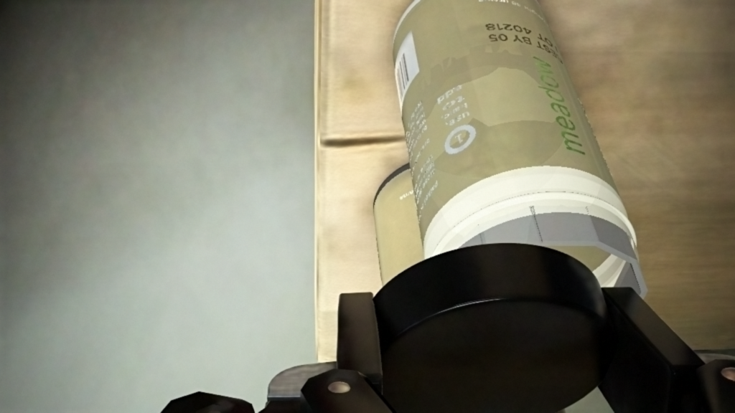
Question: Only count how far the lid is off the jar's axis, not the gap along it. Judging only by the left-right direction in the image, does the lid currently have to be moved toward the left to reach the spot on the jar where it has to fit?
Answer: No
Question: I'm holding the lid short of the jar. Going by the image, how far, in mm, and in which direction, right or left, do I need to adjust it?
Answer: 13 mm, right
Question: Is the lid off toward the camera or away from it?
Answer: toward
